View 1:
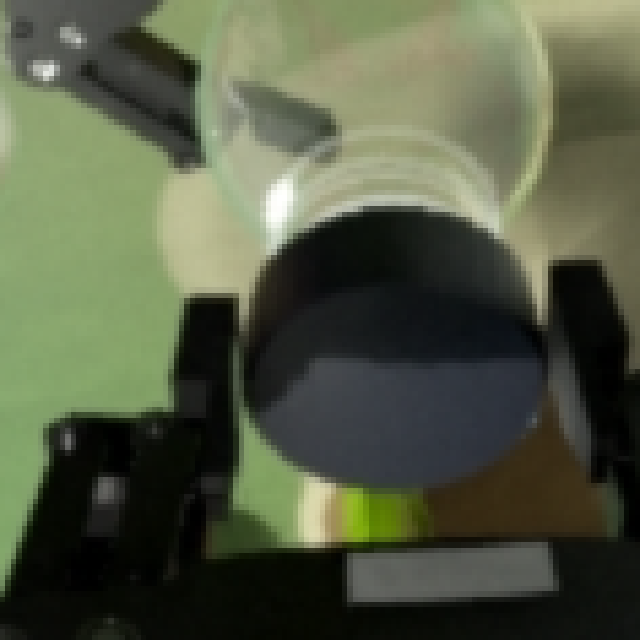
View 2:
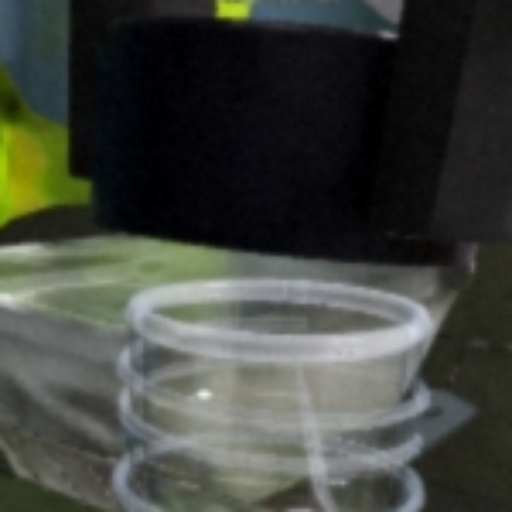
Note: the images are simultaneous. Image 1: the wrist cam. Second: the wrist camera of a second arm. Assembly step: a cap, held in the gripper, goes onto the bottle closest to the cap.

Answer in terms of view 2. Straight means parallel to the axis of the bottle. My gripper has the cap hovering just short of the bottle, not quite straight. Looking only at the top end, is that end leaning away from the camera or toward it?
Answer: Away from the camera.

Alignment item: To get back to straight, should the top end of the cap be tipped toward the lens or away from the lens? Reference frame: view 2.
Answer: The top end should be tipped 3° toward the lens.
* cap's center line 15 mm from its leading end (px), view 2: [299, 79]
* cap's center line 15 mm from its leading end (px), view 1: [396, 383]
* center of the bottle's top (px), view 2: [276, 303]
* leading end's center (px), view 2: [280, 239]
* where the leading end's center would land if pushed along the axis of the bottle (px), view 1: [388, 292]

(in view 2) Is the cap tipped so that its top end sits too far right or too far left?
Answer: right

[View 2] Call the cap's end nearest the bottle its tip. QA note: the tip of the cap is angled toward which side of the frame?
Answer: Left
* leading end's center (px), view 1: [390, 316]
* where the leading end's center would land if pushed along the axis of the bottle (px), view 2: [276, 303]
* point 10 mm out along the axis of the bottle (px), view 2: [282, 204]
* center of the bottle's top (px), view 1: [390, 293]

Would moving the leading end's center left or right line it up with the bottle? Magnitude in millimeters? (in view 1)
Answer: right, 0.3 mm

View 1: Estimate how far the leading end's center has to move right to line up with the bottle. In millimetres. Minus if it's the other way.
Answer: 0.3
